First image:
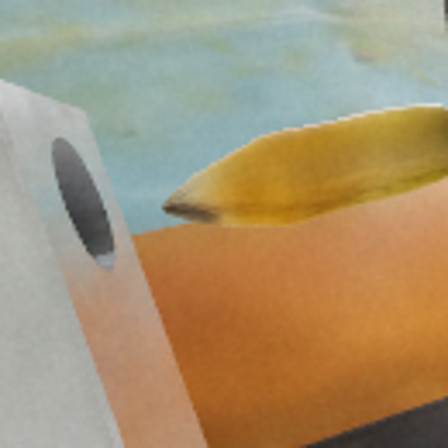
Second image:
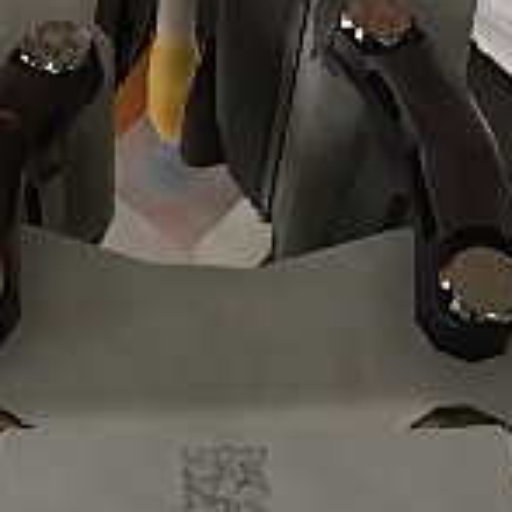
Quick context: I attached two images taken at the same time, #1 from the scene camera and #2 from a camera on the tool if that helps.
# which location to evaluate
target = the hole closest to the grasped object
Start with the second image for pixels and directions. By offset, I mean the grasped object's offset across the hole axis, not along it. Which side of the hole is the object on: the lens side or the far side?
the far side
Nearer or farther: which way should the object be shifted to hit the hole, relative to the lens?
Nearer
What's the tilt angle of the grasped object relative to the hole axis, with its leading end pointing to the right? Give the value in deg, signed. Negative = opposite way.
-1
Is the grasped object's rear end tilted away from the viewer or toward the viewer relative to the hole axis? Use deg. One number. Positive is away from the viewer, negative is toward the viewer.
8
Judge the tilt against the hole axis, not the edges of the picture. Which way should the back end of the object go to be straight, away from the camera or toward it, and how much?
Toward the camera, 8 degrees.
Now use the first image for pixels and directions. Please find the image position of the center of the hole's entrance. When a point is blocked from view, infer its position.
(85, 204)
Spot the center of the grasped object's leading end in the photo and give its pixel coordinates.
(160, 209)
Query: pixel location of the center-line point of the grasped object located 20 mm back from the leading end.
(361, 161)
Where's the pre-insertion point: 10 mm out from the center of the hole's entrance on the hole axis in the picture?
(188, 167)
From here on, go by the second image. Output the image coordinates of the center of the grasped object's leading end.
(171, 143)
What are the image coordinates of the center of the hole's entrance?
(169, 173)
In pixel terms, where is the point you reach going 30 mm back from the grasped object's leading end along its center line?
(176, 40)
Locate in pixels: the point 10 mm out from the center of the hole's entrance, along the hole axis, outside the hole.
(170, 148)
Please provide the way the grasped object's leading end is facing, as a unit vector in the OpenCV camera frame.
[-0.02, 0.61, 0.80]
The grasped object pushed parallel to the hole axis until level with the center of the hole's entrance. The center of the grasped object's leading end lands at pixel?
(170, 157)
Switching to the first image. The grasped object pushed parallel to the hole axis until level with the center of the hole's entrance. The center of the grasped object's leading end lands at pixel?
(101, 230)
